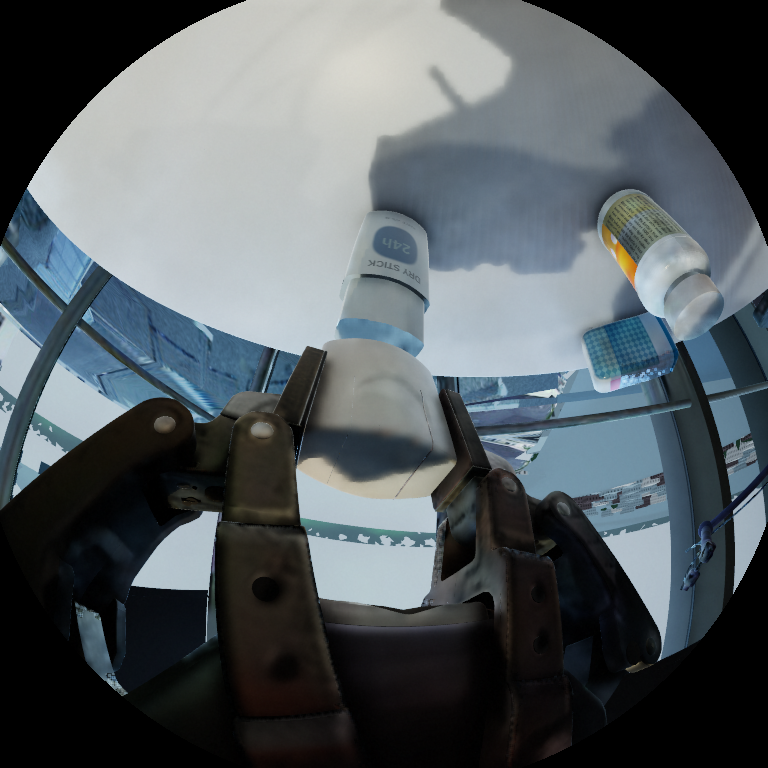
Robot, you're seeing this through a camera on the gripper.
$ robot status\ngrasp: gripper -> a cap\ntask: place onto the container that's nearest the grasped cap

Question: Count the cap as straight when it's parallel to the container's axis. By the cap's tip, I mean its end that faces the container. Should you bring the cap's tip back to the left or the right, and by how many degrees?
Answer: The right, 4°

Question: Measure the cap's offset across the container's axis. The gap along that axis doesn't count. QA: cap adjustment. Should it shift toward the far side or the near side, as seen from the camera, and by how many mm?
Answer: Far side, 5 mm

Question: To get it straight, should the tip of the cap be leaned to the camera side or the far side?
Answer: Lean it 26° to the camera side.

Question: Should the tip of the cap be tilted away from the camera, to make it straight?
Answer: No
